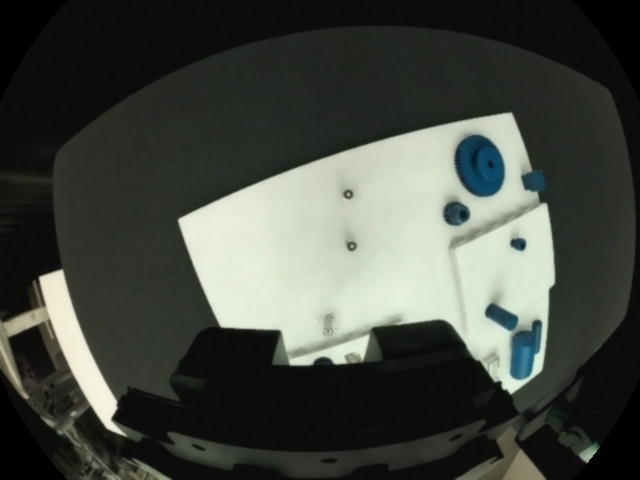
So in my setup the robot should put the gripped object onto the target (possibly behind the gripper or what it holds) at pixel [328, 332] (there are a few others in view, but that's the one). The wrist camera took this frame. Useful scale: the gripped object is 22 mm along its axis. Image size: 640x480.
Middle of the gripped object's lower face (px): (323, 364)
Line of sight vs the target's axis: 28 deg
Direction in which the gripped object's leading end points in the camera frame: [-0.01, -0.14, 0.99]
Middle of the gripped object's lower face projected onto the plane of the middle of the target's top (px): (322, 334)

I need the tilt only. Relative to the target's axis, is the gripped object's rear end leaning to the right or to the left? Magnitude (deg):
Unclear from this view: somewhere between 16 deg left and 16 deg right. I'd look again from closer, or from another side.

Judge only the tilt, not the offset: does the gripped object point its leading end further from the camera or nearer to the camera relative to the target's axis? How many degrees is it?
Unclear from this view: probably between 21 deg nearer and 11 deg further. I'd look again from closer, or from another side.

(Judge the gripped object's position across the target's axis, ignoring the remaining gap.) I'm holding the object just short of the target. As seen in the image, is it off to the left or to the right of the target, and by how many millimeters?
To the left, 5 mm

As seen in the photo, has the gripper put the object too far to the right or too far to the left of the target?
It has put it too far to the left.

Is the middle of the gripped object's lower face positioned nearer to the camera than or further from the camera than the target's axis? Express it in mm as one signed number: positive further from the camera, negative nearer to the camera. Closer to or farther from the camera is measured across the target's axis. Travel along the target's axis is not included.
2

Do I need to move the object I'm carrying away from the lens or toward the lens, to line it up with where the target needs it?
I need to move it toward the lens.
